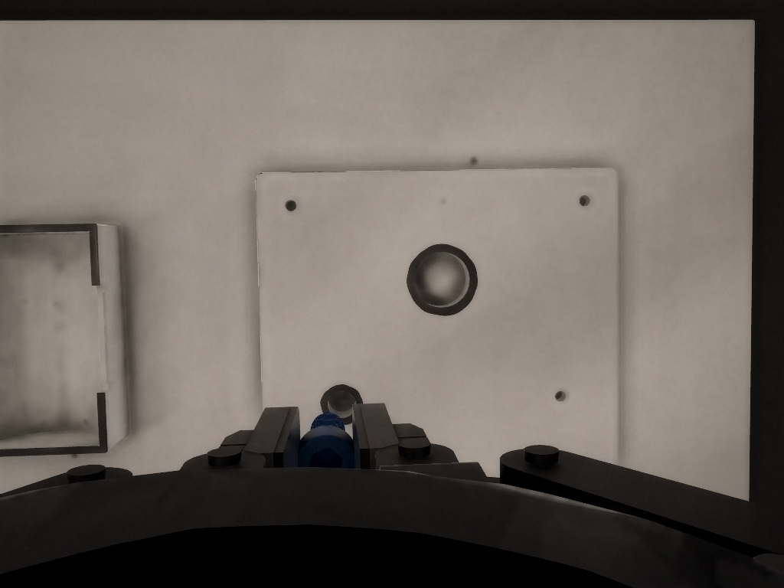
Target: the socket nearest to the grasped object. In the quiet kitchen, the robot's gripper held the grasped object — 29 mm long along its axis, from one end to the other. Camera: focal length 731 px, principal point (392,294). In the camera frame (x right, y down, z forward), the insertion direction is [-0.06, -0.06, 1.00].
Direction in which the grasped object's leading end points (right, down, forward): [-0.08, -0.07, 0.99]
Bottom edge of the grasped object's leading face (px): (328,446)
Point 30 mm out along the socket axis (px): (341,428)
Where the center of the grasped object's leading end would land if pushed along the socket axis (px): (331,388)
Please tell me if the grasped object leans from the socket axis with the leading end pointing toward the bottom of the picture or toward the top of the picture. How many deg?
Up, 1°
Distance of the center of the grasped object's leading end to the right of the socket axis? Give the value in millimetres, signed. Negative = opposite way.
-3.0
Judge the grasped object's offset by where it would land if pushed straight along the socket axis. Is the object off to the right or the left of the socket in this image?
The left
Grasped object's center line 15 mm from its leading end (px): (327,447)
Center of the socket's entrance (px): (341,404)
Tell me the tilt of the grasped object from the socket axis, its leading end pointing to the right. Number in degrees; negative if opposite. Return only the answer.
-1
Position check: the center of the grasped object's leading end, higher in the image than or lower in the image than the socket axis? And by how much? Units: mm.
Higher, 5.1 mm
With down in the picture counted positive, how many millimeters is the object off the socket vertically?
-5.1 mm
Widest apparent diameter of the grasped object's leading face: 35 px
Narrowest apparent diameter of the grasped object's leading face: 33 px
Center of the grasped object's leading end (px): (327,429)
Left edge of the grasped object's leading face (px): (310,429)
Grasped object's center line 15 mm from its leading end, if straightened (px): (326,446)
